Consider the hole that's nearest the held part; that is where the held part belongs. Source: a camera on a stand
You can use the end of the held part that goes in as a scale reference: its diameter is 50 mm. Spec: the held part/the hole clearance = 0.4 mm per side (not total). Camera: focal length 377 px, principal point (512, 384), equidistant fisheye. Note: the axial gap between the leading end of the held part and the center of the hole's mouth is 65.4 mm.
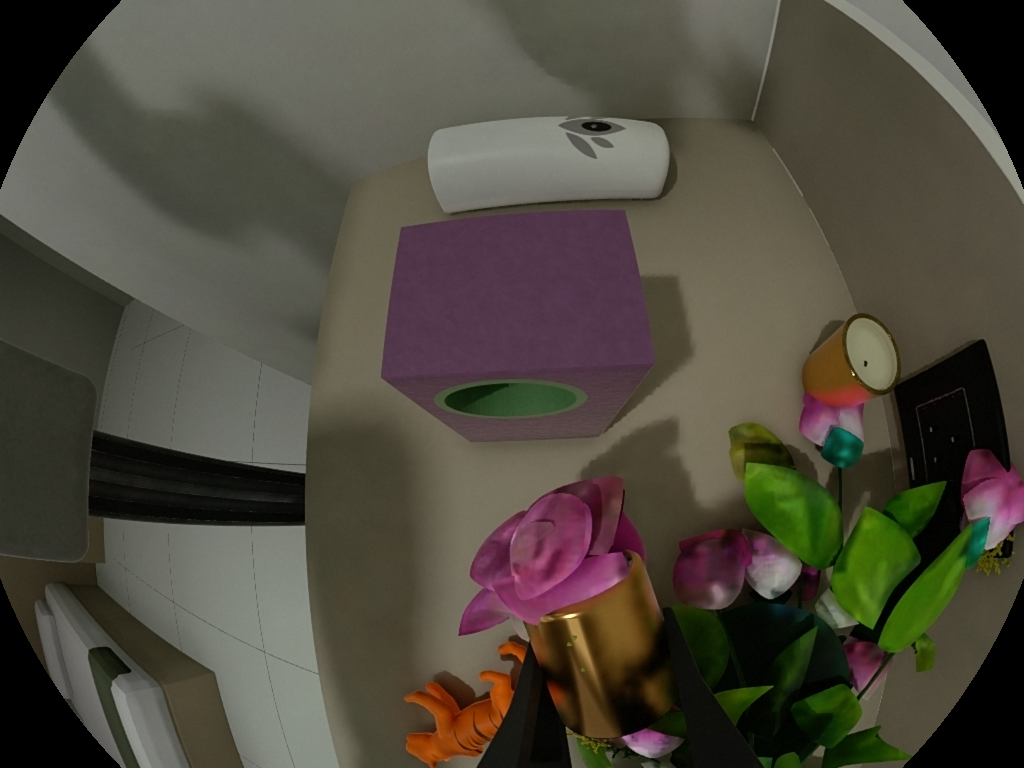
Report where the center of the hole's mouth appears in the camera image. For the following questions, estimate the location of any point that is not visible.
(510, 402)

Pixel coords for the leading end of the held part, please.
(577, 575)

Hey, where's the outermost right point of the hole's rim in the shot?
(576, 399)

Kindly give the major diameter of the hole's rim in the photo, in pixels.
133

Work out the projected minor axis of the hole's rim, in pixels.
33

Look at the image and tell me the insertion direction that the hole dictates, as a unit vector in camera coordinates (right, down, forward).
[-0.02, -0.96, 0.29]

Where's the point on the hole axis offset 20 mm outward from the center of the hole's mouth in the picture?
(511, 454)

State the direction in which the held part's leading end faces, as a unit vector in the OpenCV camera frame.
[-0.33, -0.94, 0.12]

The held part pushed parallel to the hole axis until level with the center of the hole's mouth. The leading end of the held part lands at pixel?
(570, 397)

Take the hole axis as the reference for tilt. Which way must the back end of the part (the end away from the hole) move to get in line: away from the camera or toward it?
Toward it

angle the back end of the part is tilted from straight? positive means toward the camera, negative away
-11.5°

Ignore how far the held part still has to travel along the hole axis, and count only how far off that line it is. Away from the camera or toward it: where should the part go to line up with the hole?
Away from it

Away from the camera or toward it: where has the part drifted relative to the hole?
Toward it

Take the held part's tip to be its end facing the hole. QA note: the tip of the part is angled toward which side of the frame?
Left

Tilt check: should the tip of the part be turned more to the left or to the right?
right
